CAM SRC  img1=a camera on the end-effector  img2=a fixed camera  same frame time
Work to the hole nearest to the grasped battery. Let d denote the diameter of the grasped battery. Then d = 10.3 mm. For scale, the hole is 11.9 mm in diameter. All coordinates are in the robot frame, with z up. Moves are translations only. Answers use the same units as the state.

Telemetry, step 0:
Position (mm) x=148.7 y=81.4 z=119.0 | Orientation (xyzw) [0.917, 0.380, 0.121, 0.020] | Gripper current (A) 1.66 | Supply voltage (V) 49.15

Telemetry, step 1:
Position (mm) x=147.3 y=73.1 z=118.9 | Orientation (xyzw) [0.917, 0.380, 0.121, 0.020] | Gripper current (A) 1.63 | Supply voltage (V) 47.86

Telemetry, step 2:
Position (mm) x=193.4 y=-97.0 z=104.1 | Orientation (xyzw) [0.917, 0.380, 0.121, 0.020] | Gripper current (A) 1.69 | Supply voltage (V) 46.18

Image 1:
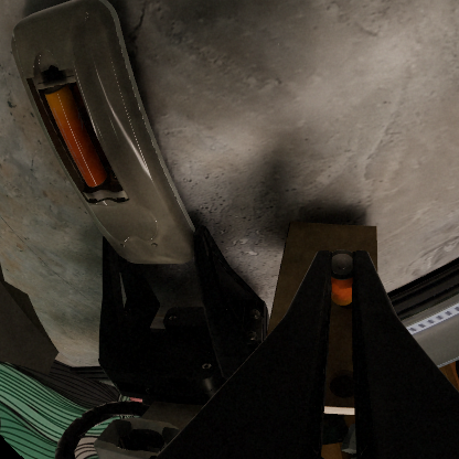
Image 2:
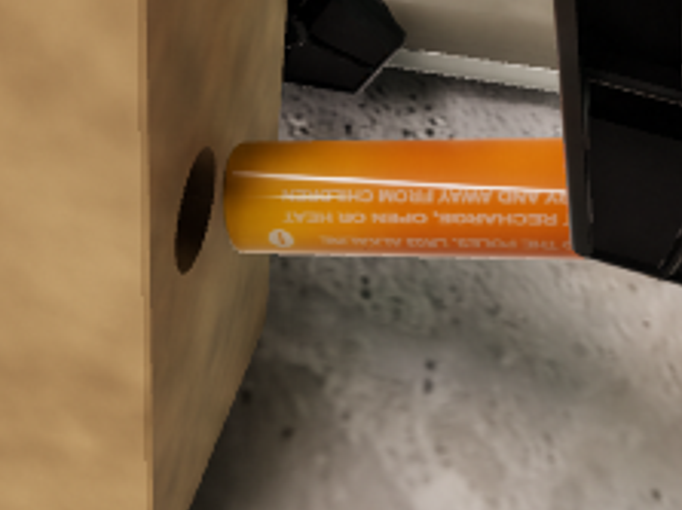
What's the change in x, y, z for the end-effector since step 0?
x=44.7 y=-178.4 z=-14.9
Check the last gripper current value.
1.69 A
